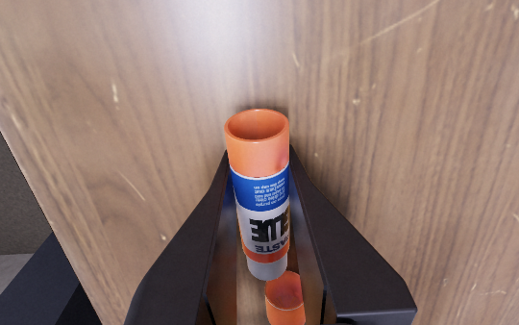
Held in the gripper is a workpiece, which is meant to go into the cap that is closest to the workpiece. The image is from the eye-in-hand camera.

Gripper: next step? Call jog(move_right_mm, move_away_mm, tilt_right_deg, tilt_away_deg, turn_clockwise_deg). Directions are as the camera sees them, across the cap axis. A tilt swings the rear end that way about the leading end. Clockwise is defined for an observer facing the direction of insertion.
jog(10.6, -1.9, 0, 8, 0)
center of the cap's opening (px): [286, 288]
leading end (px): [267, 261]
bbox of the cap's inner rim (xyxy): [266, 271, 306, 307]
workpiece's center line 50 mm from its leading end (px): [262, 203]
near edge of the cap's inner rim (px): [287, 308]
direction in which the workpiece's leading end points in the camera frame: [0.06, 0.81, 0.58]
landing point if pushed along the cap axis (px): [269, 286]
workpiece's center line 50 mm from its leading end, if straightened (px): [262, 194]
